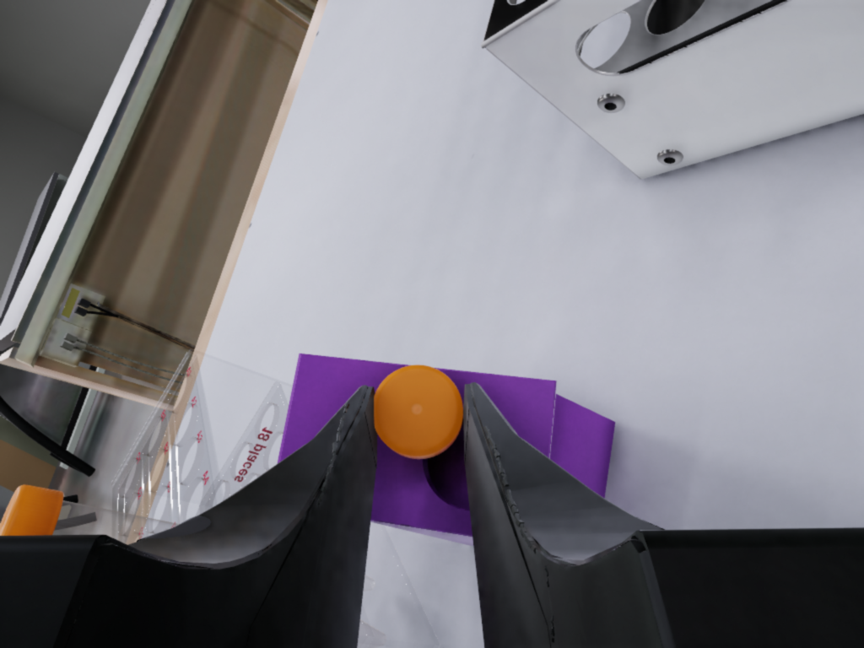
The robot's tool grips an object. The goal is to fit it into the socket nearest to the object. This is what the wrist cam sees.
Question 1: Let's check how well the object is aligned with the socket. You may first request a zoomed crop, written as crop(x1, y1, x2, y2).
crop(240, 200, 580, 540)
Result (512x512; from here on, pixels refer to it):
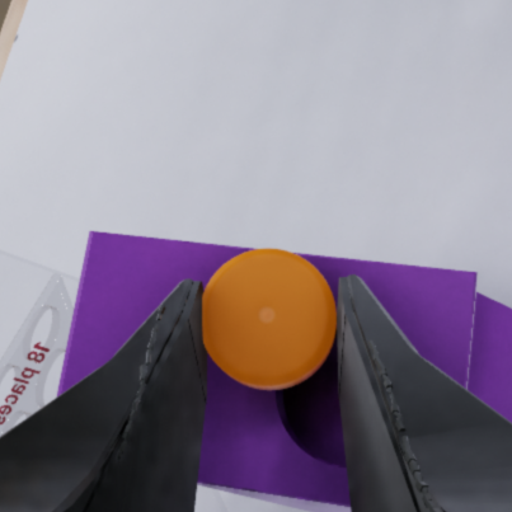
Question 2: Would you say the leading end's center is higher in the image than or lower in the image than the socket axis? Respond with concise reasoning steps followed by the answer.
Leading end at [270, 323], socket at [349, 389]
Gap along the axis ≈ 3.1 mm
Pushed straight in, it lands at [274, 325]
Its miss has a component of 65.1 px toward the top of the picture
Scale that way ≈ 6.28 px/mm
Offset = 65.1 / 6.28 = 10.4 mm
Final answer: Higher
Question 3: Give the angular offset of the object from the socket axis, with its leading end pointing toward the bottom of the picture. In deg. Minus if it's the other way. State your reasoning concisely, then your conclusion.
Leading end at [270, 323]
10 mm back along its center line: [267, 315]
If it were straight, that would be at [257, 314]
The difference has a component of 1.6 px toward the bottom of the picture
At about 6.64 px/mm, that's 1.6 / 6.64 = 0.2 mm
Its rear end leans asin(0.2 / 10) = 1° that way, so its leading end points toward the top of the picture
Final answer: -1
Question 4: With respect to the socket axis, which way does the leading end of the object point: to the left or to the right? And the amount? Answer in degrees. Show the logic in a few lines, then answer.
Leading end at [270, 323]
10 mm back along its center line: [267, 315]
If it were straight, that would be at [257, 314]
The difference has a component of 9.4 px to the right
At about 6.52 px/mm, that's 9.4 / 6.52 = 1.4 mm
Its rear end leans asin(1.4 / 10) = 8° that way, so its leading end points to the left
Final answer: Left, 8°
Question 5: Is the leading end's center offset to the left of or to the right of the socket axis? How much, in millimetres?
Left, 12.1 mm
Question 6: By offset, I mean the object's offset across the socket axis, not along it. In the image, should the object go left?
No
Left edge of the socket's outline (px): [275, 390]
